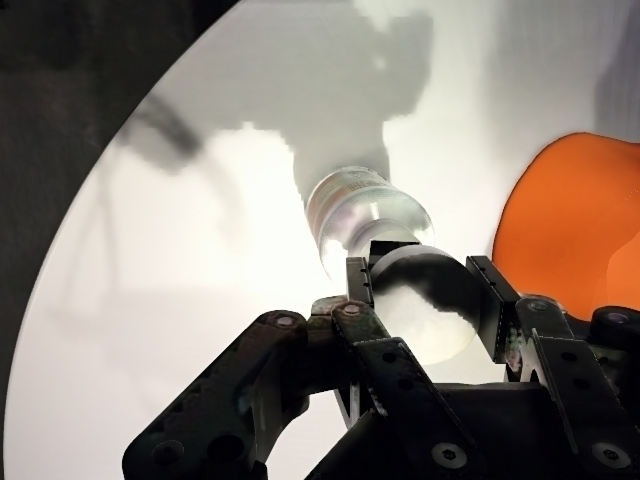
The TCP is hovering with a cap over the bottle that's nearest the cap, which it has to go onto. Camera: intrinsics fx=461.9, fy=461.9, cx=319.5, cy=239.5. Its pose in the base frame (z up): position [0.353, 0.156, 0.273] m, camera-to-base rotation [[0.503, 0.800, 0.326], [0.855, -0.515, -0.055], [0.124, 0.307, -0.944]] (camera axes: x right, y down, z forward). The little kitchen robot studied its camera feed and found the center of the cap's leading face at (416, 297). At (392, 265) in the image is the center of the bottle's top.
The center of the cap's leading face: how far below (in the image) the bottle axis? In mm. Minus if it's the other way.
1

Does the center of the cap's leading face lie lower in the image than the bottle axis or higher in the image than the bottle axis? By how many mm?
1 mm lower

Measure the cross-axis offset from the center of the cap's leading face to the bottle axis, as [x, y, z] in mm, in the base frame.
[-1.7, -0.1, 0.0]

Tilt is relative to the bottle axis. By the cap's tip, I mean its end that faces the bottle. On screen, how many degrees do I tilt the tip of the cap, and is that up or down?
9°, up

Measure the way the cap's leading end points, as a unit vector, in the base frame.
[0.20, 0.04, -0.98]

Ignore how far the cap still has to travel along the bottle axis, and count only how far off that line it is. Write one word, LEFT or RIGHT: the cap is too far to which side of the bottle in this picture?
RIGHT

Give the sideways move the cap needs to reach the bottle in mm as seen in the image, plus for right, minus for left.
-1 mm

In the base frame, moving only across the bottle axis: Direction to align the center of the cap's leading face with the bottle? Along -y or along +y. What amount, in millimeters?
0 mm
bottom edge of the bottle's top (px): (390, 298)
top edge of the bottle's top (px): (394, 230)
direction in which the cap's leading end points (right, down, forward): [0.02, -0.16, 0.99]
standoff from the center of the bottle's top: 29 mm
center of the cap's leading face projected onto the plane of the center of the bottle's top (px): (394, 268)
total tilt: 12 degrees
